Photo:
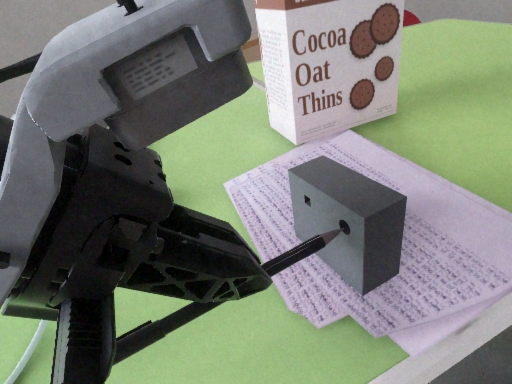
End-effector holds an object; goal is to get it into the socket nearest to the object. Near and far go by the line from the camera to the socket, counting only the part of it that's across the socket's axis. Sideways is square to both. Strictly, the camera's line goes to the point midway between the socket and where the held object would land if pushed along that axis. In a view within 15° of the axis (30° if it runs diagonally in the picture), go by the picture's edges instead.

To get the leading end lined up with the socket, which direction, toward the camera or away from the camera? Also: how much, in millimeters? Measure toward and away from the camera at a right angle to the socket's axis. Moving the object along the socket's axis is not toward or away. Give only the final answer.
0.2 mm toward
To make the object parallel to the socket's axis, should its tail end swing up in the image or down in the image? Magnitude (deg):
1 degree up
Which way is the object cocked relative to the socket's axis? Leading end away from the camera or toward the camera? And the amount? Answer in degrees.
3 degrees toward
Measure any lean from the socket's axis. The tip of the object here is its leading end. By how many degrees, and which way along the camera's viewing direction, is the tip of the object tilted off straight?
3° toward the camera
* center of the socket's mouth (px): x=344, y=227
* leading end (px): x=343, y=228
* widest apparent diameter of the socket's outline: 17 px
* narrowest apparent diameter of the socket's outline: 9 px
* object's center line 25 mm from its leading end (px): x=307, y=248
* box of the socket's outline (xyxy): [339, 219, 350, 234]
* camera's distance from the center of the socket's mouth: 19.1 cm
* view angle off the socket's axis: 59 degrees
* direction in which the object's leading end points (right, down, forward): [0.87, -0.40, 0.29]
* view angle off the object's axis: 62 degrees
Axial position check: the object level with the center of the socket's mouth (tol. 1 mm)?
yes
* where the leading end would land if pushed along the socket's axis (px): x=344, y=227
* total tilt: 3 degrees
